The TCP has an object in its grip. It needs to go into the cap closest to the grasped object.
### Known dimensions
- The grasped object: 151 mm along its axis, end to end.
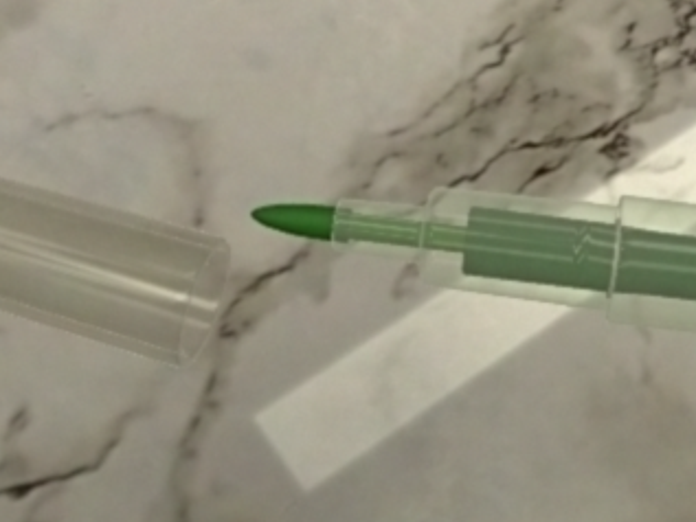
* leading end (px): [250, 213]
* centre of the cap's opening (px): [204, 303]
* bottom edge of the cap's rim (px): [187, 357]
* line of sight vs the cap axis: 77°
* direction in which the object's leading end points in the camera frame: [-0.99, -0.12, -0.08]
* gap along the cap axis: 2 mm
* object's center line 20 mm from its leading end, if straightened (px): [511, 290]
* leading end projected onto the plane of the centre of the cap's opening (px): [219, 204]
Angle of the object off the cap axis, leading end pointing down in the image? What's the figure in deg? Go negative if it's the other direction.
10
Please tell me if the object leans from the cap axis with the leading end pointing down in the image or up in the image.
down
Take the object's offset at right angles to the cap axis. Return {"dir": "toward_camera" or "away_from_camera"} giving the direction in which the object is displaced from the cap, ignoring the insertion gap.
{"dir": "toward_camera"}
